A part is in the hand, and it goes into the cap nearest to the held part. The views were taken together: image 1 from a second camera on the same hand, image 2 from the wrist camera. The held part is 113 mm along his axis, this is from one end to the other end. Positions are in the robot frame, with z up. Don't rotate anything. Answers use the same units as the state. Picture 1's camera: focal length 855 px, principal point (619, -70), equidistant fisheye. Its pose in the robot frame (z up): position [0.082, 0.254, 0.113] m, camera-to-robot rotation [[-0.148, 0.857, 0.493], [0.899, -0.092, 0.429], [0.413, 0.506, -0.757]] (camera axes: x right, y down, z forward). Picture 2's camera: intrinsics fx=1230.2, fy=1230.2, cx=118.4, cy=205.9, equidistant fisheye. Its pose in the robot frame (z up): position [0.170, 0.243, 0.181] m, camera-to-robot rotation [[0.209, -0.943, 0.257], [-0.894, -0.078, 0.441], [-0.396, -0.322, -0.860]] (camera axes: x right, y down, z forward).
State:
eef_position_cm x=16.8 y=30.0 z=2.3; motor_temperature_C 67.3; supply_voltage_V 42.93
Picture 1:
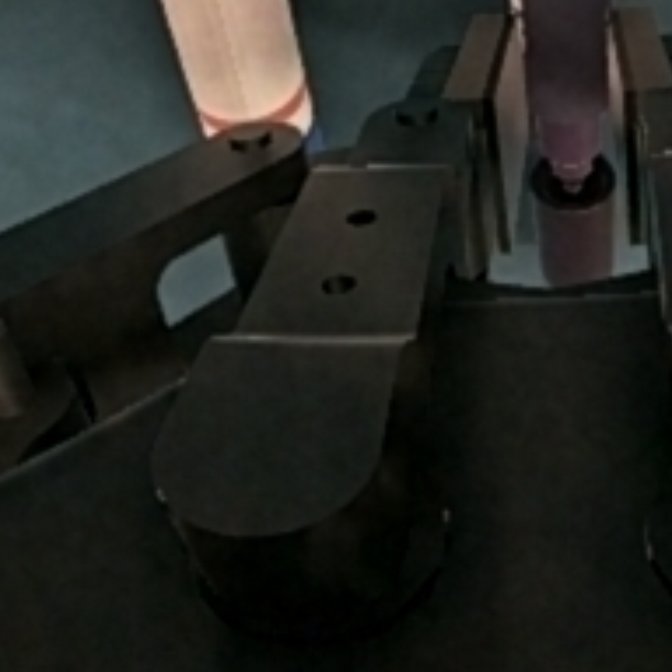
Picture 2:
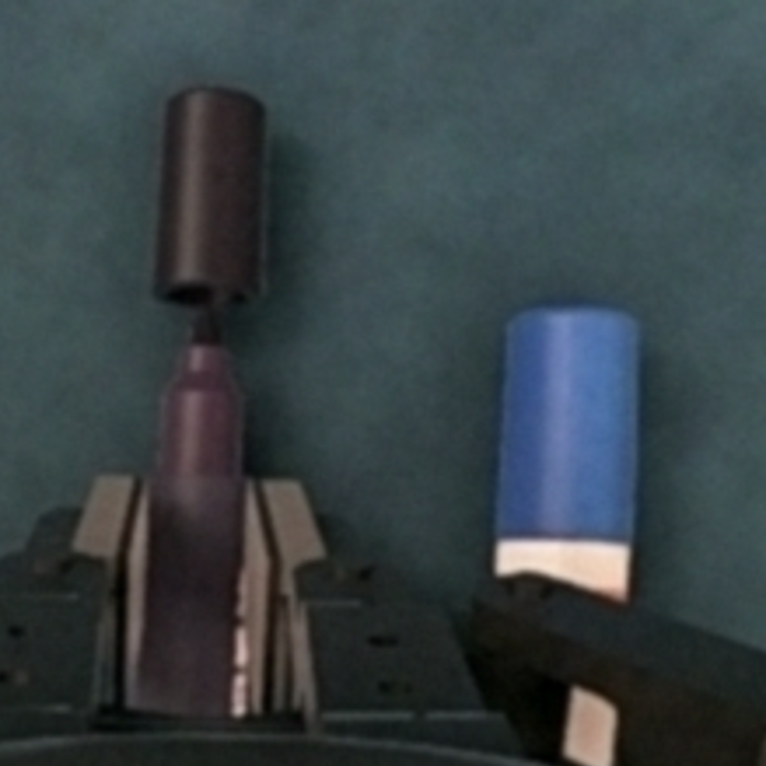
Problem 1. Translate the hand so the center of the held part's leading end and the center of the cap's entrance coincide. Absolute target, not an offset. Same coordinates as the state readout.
x=17.0 y=30.2 z=1.8
